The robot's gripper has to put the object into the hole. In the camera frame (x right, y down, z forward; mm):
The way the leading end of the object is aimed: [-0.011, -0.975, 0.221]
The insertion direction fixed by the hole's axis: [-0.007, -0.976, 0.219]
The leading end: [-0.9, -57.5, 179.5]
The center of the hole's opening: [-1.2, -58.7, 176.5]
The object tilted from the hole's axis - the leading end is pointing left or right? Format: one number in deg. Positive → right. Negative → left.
-0.2
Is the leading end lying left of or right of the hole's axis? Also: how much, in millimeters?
0 mm
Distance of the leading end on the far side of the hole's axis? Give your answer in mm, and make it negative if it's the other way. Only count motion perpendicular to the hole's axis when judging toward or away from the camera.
3
